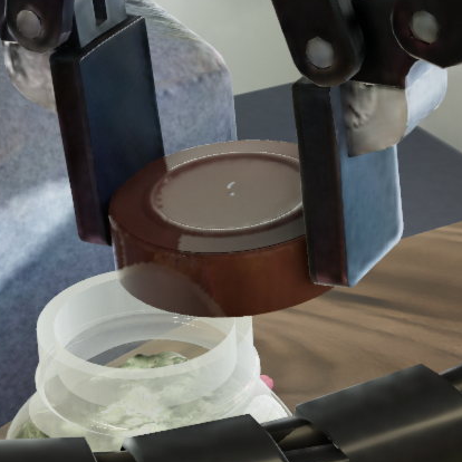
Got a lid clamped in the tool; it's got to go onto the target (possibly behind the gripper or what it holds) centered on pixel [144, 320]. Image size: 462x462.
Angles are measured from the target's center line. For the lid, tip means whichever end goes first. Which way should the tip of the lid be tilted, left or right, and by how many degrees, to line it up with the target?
Left, 3 degrees
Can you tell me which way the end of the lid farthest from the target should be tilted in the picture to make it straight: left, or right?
Right
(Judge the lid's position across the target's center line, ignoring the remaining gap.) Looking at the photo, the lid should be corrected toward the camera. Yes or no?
Yes
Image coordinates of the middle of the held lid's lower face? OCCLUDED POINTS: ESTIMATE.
(238, 254)
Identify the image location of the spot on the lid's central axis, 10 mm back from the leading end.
(233, 205)
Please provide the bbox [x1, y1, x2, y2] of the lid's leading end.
[115, 195, 362, 319]
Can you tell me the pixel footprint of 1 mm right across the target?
5.8
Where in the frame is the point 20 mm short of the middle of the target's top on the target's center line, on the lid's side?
(137, 218)
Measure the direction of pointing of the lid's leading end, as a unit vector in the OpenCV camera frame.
[0.11, 0.87, 0.49]
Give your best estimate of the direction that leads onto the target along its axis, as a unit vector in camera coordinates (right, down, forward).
[0.06, 0.87, 0.49]
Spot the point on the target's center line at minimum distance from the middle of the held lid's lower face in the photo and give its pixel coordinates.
(143, 302)
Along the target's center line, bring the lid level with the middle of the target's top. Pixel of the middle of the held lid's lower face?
(239, 271)
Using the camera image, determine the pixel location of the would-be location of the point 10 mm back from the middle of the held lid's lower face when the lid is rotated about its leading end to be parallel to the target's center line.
(236, 204)
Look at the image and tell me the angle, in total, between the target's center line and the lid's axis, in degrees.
3
